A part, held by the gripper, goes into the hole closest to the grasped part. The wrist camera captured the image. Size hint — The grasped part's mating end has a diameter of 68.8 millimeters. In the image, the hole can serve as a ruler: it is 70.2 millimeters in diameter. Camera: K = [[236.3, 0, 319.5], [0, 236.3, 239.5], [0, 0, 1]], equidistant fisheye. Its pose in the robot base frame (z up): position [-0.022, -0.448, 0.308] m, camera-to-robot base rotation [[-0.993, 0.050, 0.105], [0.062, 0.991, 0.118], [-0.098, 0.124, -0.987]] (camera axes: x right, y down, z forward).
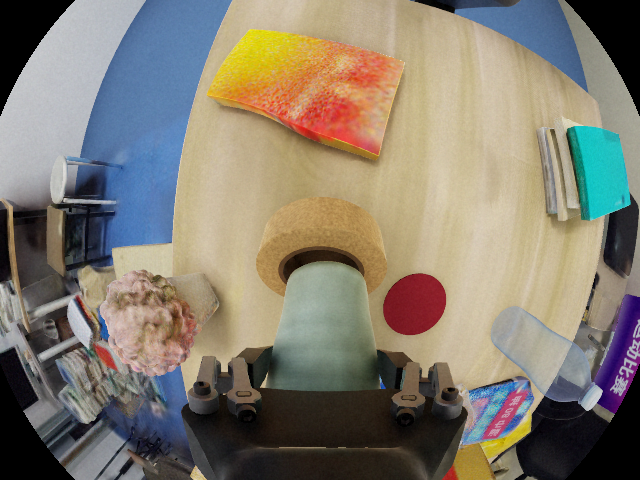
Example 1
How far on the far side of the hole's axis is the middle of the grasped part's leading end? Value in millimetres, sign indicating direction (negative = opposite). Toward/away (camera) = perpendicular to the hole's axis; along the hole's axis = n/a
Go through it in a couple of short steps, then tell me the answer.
Leading end at (326, 282), hole at (321, 275)
Gap along the axis ≈ 12.5 mm
Pushed straight in, it lands at (326, 270)
Its miss has a component of 4.6 px to the near side
Scale that way ≈ 0.65 px/mm
Offset = 4.6 / 0.65 = 7.1 mm
Answer: -7.1
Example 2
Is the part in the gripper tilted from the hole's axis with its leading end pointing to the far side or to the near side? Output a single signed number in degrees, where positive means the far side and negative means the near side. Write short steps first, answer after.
Leading end at (326, 282)
50 mm back along its center line: (325, 337)
If it were straight, that would be at (325, 336)
The difference has a component of 0.2 px to the far side
At about 0.46 px/mm, that's 0.2 / 0.46 = 0.4 mm
Its back end leans asin(0.4 / 50) = 0° that way
Answer: 0
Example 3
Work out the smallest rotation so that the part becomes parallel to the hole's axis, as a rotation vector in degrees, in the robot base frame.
[1, 0, 0]
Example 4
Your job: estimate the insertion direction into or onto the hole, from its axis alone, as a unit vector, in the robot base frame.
[0.00, -0.63, -0.78]
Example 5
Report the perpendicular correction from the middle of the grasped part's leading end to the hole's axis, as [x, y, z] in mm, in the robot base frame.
[5.8, 5.1, -4.1]
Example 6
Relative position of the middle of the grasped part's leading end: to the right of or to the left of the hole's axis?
Right
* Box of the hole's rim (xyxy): [283, 250, 359, 294]
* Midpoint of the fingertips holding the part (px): (324, 350)
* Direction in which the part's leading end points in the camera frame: [0.04, -0.73, 0.69]
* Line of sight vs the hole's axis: 55°
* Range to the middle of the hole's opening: 21.7 cm
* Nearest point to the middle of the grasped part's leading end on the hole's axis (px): (320, 286)
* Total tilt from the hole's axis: 1°
